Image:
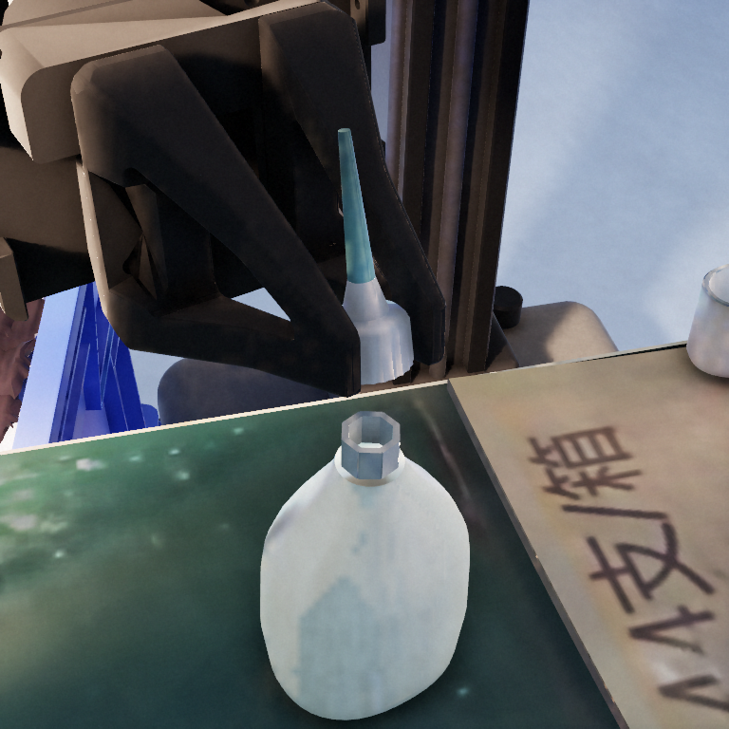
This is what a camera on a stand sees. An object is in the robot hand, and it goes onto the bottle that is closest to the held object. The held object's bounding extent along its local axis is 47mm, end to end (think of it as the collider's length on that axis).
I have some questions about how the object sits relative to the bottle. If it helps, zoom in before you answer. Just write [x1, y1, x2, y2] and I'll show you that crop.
[170, 190, 510, 530]
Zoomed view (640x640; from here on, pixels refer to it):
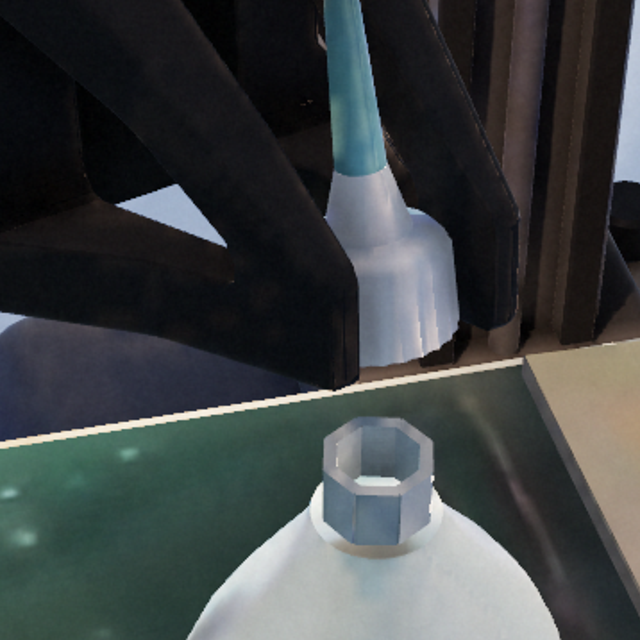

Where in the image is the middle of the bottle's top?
(378, 455)

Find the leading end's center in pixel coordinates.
(379, 330)

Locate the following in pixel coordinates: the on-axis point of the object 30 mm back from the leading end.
(348, 55)

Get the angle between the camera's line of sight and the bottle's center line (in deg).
45°

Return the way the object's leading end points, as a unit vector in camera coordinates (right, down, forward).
[0.10, 0.87, 0.47]

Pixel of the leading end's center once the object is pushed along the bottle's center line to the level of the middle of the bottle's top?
(375, 443)

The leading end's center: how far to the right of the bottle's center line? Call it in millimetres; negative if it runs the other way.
0

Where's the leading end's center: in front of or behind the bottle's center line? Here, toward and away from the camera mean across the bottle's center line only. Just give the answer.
behind

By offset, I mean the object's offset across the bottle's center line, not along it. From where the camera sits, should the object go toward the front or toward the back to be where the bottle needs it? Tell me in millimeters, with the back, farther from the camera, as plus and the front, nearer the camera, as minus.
-2 mm

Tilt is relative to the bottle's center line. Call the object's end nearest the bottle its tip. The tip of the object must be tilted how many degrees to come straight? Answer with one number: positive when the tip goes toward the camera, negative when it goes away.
-14°

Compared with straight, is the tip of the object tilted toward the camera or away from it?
The tip is tilted 14° toward the camera.

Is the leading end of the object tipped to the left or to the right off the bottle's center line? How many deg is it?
right, 8°

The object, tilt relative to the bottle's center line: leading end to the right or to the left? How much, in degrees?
right, 8°
